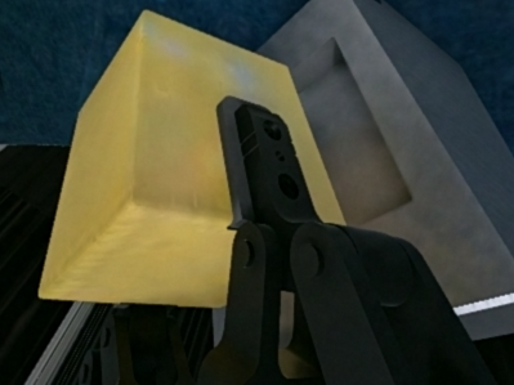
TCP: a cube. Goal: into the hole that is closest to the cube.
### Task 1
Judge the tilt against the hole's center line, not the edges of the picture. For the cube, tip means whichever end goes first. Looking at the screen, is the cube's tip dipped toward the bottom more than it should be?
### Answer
No

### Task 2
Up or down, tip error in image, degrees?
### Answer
Up 4°

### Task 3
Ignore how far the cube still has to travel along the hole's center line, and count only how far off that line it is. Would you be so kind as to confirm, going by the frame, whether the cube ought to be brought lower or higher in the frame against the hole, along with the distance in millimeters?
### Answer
Higher, 18.4 mm

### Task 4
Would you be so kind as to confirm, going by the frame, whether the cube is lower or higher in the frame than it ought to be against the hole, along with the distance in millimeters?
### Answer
Lower, 18.4 mm

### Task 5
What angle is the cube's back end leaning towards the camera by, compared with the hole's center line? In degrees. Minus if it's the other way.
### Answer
0

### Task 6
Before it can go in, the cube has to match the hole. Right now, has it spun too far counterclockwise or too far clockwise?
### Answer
counterclockwise

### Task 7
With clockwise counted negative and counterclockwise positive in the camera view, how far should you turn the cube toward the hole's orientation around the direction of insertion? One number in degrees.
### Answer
-2°
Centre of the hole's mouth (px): (297, 146)
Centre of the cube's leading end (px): (257, 179)
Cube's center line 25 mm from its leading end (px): (206, 167)
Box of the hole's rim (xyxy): [235, 35, 415, 273]
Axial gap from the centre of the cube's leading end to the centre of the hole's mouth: 15.8 mm
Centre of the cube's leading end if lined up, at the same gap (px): (270, 135)
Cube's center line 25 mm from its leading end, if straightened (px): (207, 163)
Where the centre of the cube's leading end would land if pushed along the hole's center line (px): (285, 188)
